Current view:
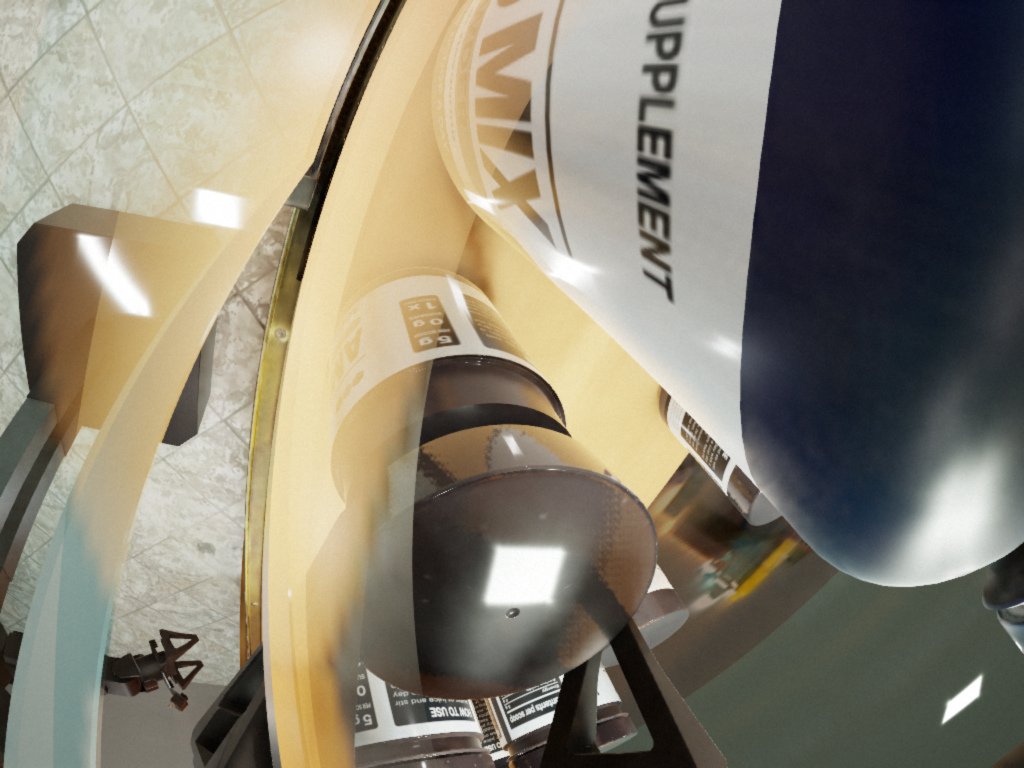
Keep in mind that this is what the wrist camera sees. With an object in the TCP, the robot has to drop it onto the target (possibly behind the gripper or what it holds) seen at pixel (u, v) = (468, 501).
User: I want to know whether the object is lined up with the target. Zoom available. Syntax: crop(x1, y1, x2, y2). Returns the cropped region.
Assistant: crop(320, 248, 840, 768)
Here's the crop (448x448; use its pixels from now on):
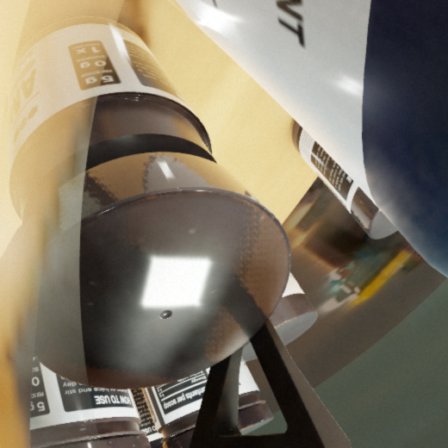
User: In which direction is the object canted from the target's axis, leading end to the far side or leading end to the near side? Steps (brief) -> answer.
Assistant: If it were straight, the object would be seen about 59° from end-on
It's seen about 44° from end-on
Its back end leans 59 - 44 = 15° to the near side, so its leading end points to the far side
Answer: Far side
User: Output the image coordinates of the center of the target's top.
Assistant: [127, 218]
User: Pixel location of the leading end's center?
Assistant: [146, 266]
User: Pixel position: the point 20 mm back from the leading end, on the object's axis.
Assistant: [161, 304]
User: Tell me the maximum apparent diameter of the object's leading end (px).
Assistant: 249 px
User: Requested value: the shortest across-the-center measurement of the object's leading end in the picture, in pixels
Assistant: 184 px
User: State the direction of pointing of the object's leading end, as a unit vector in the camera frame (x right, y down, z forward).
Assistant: [-0.29, -0.33, 0.90]
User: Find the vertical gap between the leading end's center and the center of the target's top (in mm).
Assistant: 23.2 mm
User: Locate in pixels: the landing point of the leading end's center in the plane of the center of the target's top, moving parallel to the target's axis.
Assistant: [128, 220]
